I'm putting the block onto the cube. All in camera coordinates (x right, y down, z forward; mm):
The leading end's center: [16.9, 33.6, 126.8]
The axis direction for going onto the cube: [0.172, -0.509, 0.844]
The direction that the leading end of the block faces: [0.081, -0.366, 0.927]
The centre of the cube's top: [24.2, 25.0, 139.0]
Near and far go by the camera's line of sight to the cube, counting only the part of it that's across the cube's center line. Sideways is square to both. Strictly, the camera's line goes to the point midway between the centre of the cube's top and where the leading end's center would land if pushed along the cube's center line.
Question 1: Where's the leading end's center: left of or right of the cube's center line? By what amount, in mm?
Left, 4.7 mm

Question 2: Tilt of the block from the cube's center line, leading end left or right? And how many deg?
Left, 5 degrees

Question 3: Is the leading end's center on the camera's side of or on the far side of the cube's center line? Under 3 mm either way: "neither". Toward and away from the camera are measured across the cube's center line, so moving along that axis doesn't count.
neither

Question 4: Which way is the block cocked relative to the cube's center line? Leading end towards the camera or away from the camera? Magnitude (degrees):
Away, 9 degrees
